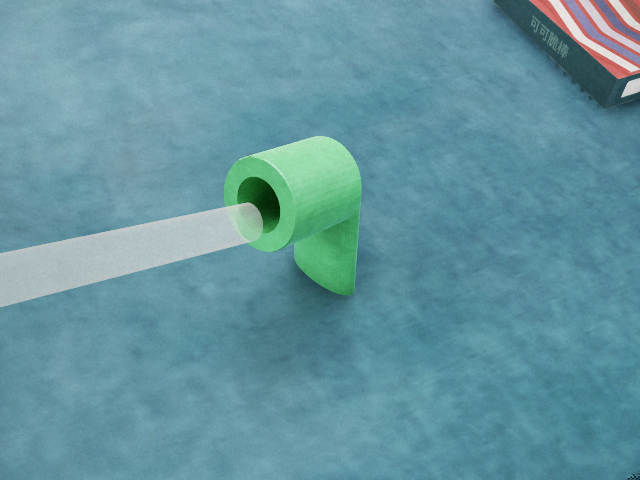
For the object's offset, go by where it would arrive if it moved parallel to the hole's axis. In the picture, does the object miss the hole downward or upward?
It misses downward in the picture.
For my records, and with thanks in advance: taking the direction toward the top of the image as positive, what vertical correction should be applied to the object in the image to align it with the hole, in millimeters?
+3.5 mm
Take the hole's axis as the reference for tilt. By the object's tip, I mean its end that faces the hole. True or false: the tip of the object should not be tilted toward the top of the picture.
False
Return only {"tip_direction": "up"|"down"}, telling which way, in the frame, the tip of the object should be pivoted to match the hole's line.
{"tip_direction": "up"}
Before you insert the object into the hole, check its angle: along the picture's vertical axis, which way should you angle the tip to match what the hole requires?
Up
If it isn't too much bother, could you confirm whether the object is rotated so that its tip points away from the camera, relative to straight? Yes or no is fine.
No
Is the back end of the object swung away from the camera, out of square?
Yes
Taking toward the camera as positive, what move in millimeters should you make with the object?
2.6 mm
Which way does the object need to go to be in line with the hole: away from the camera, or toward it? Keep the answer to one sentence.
It needs to go toward the camera.
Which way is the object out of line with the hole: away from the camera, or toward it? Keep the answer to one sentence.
It is out of line away from the camera.
